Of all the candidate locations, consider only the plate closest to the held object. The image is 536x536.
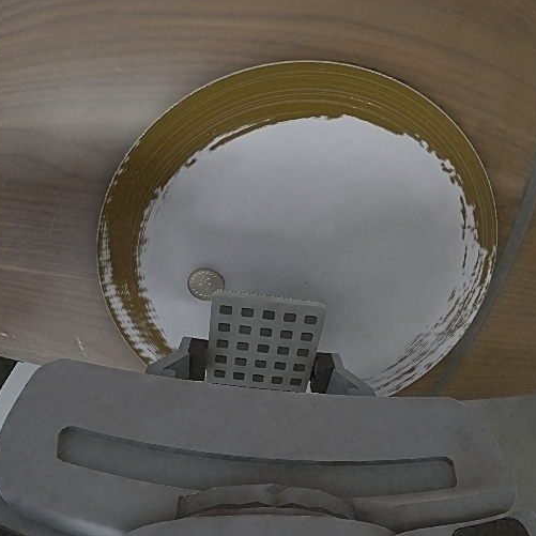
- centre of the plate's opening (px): (308, 293)
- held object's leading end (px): (259, 358)
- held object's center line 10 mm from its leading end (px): (259, 369)
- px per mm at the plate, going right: 1.6
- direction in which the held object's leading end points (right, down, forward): [0.00, -0.38, 0.92]
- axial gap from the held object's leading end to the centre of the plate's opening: 32.2 mm
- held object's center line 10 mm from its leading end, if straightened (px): (259, 371)
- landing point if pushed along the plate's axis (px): (259, 322)
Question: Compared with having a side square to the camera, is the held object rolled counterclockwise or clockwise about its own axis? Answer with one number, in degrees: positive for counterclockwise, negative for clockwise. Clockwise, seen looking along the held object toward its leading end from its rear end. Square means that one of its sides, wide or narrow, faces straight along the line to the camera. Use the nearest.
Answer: -8
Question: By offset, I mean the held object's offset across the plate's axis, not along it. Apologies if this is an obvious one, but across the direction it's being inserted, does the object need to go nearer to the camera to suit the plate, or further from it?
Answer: nearer
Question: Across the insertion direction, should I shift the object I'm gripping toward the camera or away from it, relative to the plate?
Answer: I should shift it toward the camera.
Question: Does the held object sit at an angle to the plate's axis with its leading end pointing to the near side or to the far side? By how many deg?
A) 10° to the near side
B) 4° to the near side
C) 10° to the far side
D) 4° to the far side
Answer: C
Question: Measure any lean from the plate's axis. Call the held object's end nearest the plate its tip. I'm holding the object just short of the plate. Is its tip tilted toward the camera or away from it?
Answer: Away from the camera.
